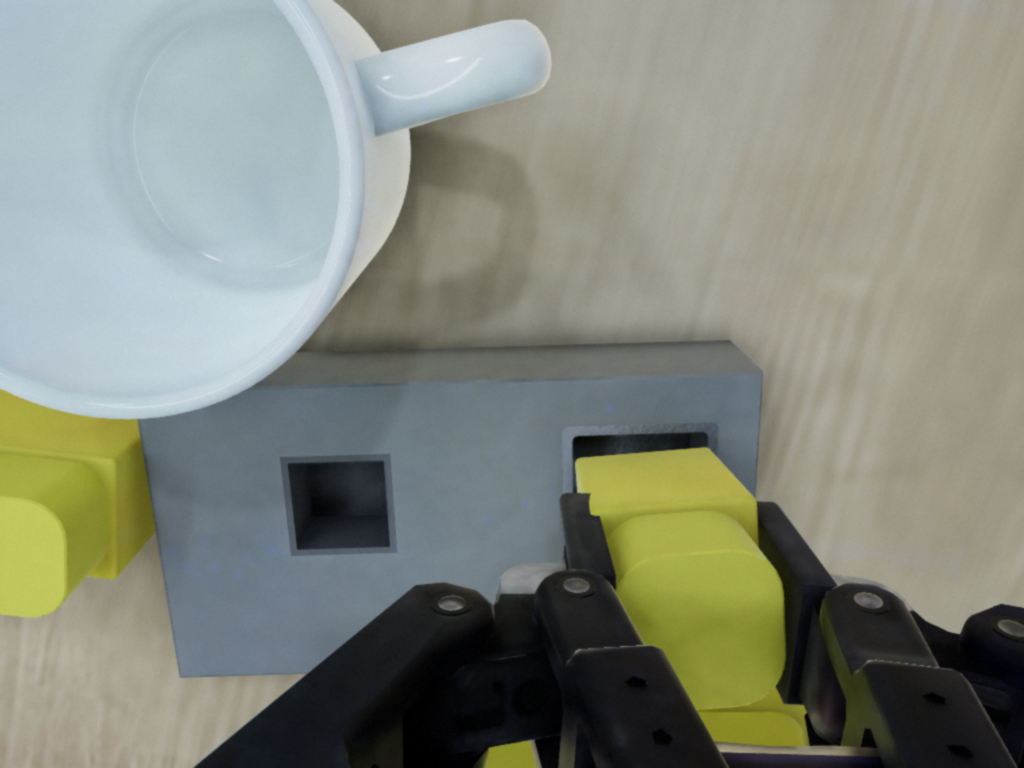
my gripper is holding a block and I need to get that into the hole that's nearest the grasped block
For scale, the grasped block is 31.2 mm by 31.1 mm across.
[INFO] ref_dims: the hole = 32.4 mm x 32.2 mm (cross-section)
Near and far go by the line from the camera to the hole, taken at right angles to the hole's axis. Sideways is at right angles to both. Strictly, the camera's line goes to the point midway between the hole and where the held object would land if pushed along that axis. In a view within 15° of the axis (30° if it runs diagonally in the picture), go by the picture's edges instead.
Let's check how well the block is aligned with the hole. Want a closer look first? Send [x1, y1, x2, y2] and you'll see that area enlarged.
[400, 298, 870, 768]
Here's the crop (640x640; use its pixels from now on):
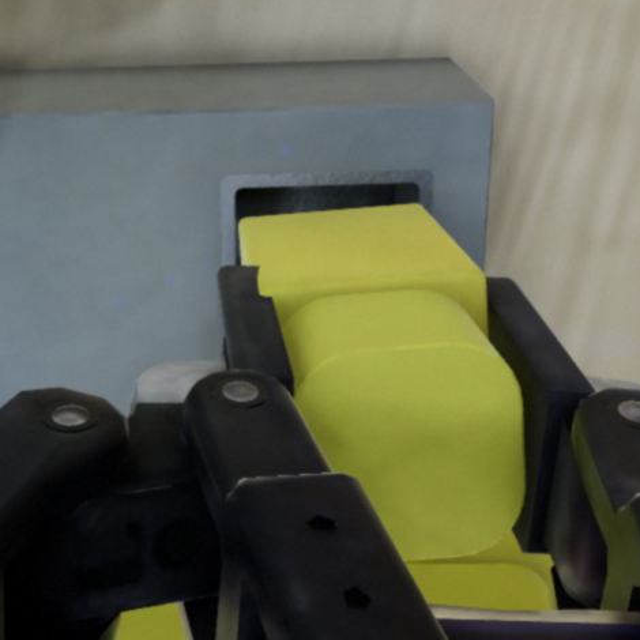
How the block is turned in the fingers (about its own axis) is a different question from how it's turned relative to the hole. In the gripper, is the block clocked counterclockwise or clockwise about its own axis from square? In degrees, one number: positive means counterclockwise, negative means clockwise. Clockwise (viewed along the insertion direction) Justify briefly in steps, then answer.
Across its leading end, its midline runs from (244, 306) to (427, 291)
Square in the fingers, that would run from (244, 295) to (427, 302)
So it's rolled about 7° counterclockwise
=> +7
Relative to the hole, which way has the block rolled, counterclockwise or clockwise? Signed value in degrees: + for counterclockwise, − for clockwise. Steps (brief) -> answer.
Across its leading end, its midline runs from (244, 306) to (427, 291)
Matched to the hole, that would run from (244, 301) to (427, 296)
So it's rolled about 3° counterclockwise
=> +3
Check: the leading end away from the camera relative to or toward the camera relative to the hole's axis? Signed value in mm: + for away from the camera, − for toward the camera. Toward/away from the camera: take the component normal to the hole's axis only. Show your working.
Leading end at (335, 298), hole at (325, 270)
Gap along the axis ≈ 10.2 mm
Pushed straight in, it lands at (326, 273)
Its miss has a component of 2.9 px away from the camera
Scale that way ≈ 5.12 px/mm
Offset = 2.9 / 5.12 = 0.6 mm
=> +0.6
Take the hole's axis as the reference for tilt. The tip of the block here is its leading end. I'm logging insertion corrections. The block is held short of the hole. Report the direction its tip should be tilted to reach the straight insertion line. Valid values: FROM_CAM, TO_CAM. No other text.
TO_CAM
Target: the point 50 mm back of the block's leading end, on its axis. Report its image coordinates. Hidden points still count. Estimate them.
(396, 424)
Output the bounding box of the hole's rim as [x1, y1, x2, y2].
[234, 182, 419, 355]
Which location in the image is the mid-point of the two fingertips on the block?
(360, 328)
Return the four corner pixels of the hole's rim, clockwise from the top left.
(234, 187), (419, 182), (412, 349), (235, 355)
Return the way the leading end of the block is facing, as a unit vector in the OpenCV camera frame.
[0.00, -0.17, 0.99]
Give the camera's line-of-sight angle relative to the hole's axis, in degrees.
26°
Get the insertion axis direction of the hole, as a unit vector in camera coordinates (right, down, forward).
[-0.02, -0.29, 0.96]
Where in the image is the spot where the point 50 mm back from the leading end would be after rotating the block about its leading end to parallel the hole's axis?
(400, 470)
